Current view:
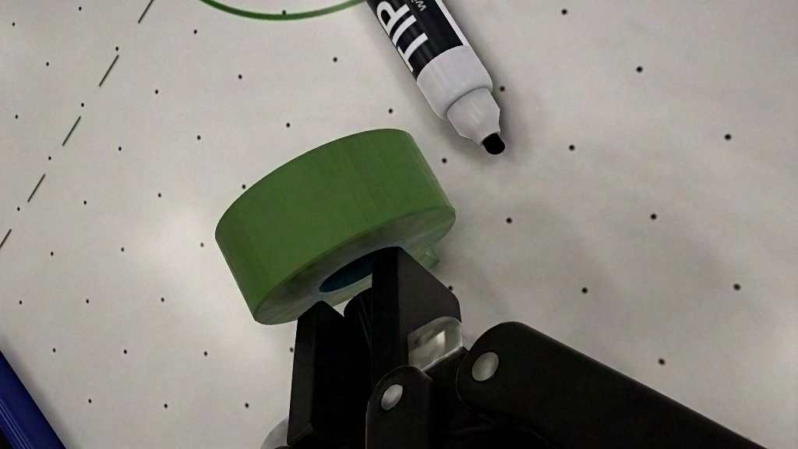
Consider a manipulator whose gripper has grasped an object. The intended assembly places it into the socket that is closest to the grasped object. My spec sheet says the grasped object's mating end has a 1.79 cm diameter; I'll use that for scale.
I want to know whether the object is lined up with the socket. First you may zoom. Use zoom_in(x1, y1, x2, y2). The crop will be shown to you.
zoom_in(310, 210, 460, 360)
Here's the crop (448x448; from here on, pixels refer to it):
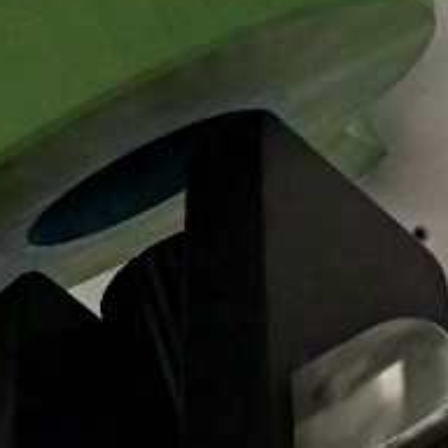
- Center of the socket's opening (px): (146, 179)
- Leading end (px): (200, 275)
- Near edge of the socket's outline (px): (131, 151)
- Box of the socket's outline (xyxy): [26, 109, 264, 246]
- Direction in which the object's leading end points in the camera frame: [-0.33, -0.78, 0.53]
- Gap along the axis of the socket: 0.84 cm
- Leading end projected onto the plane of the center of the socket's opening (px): (148, 178)
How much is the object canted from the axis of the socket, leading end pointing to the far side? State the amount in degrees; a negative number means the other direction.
17
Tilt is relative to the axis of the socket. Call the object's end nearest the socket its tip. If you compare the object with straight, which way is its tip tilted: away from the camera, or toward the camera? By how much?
Away from the camera, 17 degrees
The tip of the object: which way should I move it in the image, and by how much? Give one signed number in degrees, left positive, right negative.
7°
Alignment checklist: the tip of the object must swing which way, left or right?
left
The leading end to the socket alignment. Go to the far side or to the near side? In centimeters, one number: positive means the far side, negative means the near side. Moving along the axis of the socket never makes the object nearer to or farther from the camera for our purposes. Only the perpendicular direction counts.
-0.01
